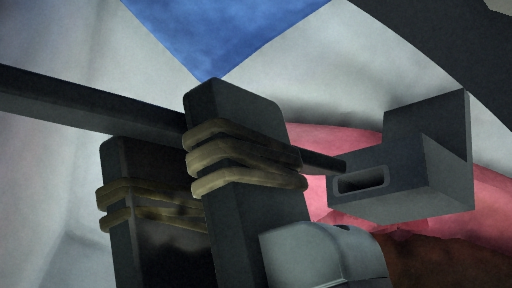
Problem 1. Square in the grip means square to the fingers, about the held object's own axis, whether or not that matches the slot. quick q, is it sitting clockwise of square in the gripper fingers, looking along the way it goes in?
yes
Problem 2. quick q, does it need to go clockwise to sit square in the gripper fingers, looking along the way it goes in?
no
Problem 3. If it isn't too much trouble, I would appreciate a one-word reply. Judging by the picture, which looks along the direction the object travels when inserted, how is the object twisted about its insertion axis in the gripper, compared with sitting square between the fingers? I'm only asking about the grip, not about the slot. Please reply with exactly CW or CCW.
CW
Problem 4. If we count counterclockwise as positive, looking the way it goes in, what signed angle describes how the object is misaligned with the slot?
-10°
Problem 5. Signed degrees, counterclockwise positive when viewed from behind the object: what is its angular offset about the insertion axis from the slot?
-10
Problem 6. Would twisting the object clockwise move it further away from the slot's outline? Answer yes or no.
Yes
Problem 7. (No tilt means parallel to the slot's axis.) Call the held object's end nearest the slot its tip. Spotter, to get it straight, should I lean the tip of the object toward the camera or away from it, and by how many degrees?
Toward the camera, 5°
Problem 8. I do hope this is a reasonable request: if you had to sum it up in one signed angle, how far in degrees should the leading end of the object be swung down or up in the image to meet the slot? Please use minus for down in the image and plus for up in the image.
-5°
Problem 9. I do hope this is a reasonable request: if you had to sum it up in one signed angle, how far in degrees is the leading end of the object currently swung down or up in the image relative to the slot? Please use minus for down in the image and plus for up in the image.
+5°
